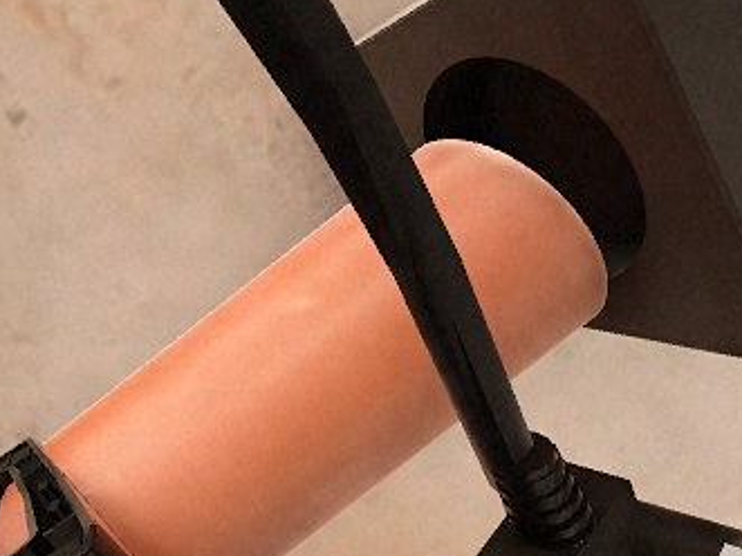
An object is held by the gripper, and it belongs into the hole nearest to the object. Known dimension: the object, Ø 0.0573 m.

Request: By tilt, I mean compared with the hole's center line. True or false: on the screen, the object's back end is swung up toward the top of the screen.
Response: False

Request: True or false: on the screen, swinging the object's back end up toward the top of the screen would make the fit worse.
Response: False

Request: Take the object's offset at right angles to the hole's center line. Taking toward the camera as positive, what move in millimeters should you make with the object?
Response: 10.0 mm

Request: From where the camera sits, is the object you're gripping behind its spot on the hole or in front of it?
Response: Behind

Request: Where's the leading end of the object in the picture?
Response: (495, 234)

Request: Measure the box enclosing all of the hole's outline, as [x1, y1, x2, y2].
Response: [423, 56, 645, 282]

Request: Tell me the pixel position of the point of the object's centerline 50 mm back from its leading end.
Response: (337, 358)

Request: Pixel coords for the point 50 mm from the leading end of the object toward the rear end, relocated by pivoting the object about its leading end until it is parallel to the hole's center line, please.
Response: (328, 347)

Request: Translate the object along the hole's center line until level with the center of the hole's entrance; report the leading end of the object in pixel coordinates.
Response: (520, 217)

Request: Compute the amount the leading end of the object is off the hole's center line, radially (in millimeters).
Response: 13.2 mm
